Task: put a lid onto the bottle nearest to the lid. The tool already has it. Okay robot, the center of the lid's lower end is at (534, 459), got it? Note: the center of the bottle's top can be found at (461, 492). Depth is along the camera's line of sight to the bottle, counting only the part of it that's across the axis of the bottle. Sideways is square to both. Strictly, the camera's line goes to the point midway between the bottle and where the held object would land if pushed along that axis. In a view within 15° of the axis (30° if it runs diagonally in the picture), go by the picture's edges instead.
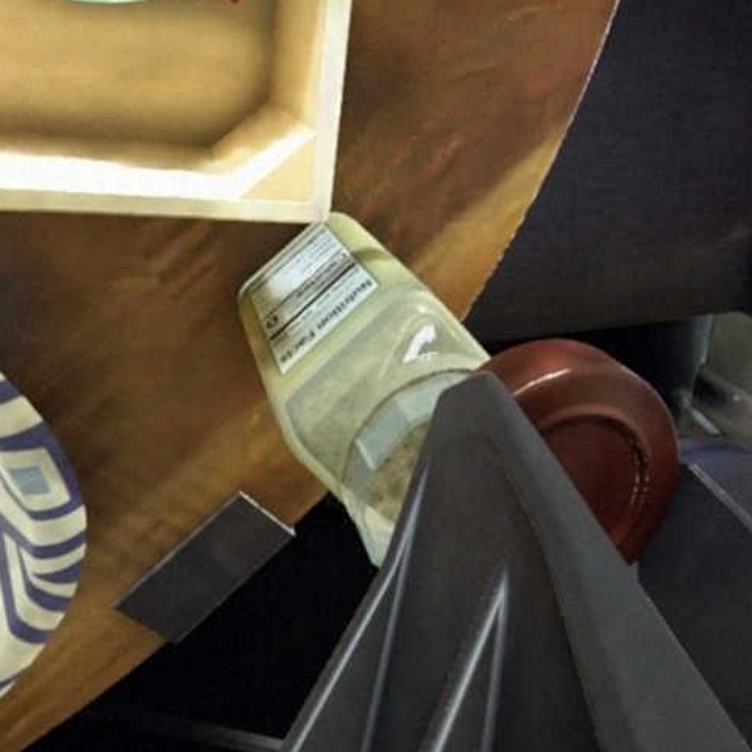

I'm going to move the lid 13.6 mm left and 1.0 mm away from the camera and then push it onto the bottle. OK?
No. Tilt the lid's rear end 4 degrees away from the camera, pivoting on its leading end. Then make that move, and slide it straight on.
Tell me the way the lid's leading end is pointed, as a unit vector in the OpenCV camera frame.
[-0.39, -0.24, 0.89]
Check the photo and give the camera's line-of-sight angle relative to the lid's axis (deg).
41
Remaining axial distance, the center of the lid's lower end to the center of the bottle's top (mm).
6.6 mm
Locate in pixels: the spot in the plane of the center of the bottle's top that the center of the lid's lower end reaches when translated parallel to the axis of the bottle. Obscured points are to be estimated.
(517, 439)
